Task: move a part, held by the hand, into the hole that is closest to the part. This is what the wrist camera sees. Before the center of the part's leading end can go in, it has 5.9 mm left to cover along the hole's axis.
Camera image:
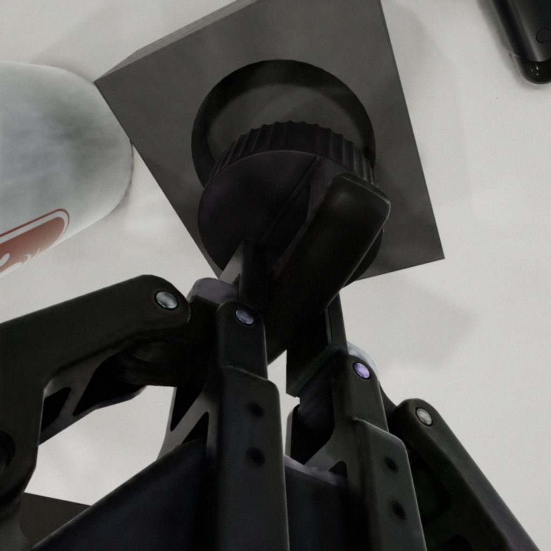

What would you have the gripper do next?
Tilt the part's tail end 4.3° toward the camera, pivoting on its leading end. Move the part 0.0077 m left and 0.0143 m toward the camera. Then guide it straight in.
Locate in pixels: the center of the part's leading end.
(293, 200)
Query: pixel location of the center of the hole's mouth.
(281, 158)
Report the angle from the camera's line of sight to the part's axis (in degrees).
34.4°
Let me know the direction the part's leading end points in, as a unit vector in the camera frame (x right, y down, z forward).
[0.12, -0.68, 0.72]
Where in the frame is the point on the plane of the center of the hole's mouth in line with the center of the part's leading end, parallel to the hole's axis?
(294, 193)
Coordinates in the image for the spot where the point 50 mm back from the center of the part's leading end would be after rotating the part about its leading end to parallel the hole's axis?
(281, 279)
